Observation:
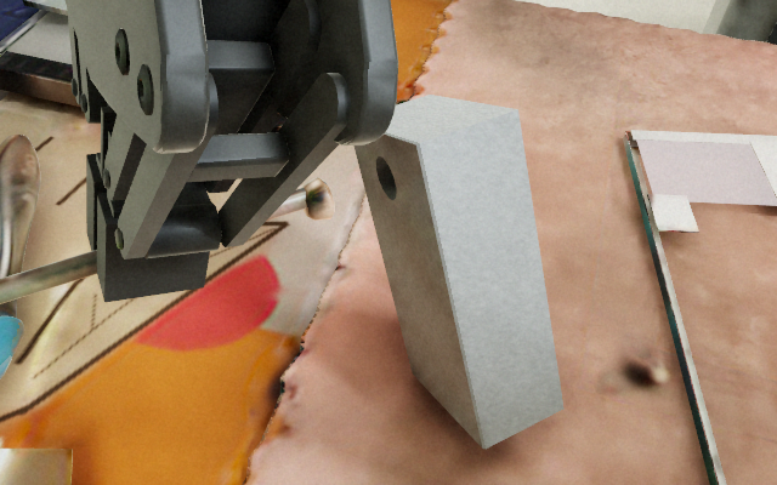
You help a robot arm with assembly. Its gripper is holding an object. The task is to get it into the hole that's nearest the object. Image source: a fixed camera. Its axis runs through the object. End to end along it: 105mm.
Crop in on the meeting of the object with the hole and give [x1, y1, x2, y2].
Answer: [260, 40, 500, 280]
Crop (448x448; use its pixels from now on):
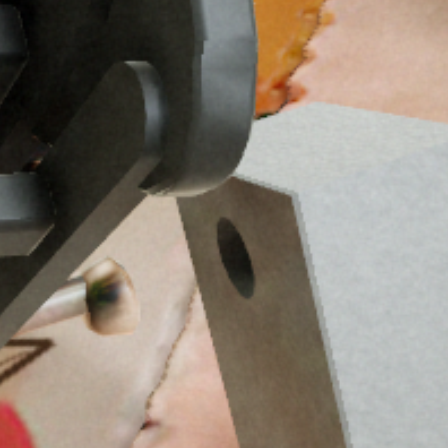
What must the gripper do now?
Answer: Move the object 0.89 cm away from the camera. Then guide it straight in.
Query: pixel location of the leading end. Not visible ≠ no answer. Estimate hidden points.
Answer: (128, 292)
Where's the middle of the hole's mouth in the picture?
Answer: (235, 258)
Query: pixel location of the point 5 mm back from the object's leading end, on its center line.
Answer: (87, 305)
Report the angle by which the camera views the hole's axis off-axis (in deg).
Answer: 71°
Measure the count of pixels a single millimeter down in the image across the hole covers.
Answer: 8.0
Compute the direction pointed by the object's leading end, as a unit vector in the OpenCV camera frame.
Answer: [0.90, -0.31, 0.32]
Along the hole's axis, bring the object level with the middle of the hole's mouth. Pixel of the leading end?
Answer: (256, 246)
